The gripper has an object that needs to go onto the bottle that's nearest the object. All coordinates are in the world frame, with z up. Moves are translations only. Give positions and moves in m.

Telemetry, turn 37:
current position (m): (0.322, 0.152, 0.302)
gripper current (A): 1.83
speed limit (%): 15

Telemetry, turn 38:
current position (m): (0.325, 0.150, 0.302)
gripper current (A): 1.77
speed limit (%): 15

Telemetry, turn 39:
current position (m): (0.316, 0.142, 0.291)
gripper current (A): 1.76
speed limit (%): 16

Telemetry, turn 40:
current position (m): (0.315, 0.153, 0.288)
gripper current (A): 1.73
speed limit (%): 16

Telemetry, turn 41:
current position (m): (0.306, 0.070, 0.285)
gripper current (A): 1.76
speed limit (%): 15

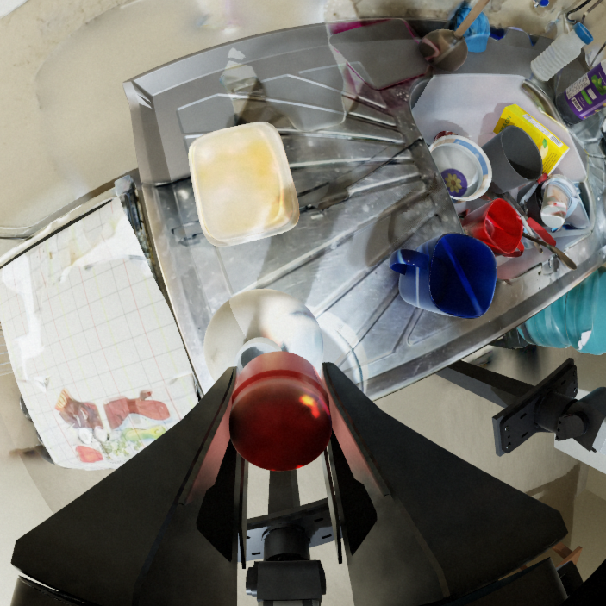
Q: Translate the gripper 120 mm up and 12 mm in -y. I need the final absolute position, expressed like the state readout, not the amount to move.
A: (0.306, 0.058, 0.405)

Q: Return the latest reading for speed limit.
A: 15%

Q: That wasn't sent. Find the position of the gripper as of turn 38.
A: (0.325, 0.150, 0.302)
